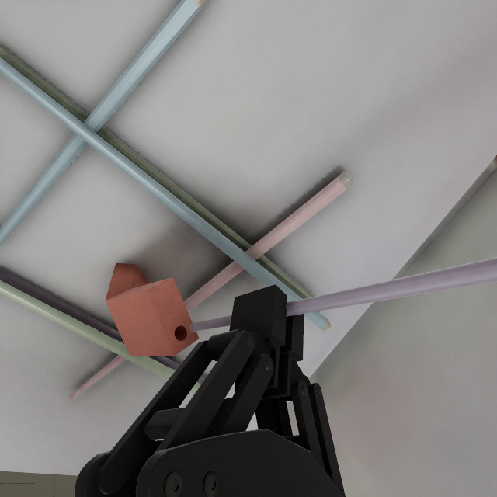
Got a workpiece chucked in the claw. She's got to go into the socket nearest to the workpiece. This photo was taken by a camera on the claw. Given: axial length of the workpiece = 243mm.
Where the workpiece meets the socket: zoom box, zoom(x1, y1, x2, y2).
zoom(140, 280, 240, 380)
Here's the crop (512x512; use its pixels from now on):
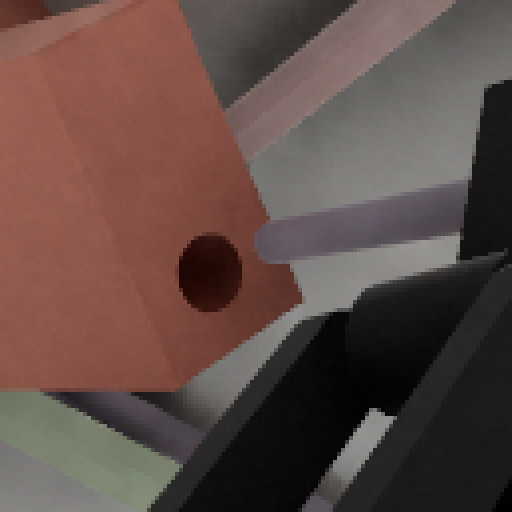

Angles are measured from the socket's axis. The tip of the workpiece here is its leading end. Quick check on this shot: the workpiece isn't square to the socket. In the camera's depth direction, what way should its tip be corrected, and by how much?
Away from the camera, 9°

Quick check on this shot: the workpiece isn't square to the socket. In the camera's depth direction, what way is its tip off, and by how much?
Toward the camera, 9°

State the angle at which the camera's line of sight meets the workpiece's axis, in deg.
44°

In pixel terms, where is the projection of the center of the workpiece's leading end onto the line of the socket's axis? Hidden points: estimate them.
[265, 268]

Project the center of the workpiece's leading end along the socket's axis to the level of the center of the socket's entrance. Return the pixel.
[208, 249]

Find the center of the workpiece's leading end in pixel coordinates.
[263, 244]

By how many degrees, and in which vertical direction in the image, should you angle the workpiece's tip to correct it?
4° up

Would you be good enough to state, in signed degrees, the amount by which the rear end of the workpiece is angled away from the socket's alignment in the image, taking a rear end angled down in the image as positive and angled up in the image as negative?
-4°

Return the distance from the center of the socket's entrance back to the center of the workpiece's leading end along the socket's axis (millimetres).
8.3 mm

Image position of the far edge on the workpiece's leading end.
[279, 243]

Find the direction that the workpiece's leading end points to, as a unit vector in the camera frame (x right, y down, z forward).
[-0.79, 0.25, 0.56]

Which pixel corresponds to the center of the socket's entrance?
[210, 272]
